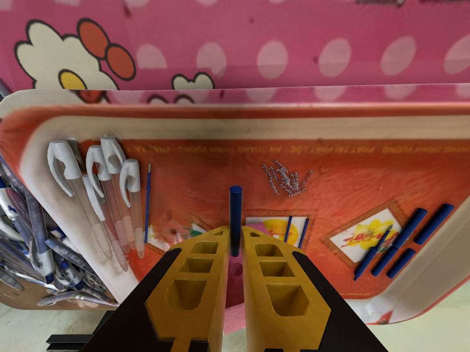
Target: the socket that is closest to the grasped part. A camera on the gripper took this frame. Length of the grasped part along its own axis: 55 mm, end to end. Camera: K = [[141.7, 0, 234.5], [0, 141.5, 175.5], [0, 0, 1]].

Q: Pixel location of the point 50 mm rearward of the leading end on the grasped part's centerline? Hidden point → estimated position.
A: x=235, y=196
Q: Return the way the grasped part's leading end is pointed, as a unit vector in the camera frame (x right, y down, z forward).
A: [-0.01, 0.86, 0.51]
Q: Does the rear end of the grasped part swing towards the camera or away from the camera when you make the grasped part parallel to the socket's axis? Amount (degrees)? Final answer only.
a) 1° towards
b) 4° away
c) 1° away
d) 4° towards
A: b
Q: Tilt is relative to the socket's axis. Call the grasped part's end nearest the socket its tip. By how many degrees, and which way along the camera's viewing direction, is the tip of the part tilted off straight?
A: 4° away from the camera
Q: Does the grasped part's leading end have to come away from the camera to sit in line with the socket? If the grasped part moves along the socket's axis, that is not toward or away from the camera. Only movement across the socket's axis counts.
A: Yes
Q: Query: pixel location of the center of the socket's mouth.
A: x=237, y=269
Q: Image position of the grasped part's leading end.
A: x=235, y=252
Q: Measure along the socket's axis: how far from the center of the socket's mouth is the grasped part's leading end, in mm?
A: 24.2 mm
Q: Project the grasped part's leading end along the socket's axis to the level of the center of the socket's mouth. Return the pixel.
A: x=234, y=272
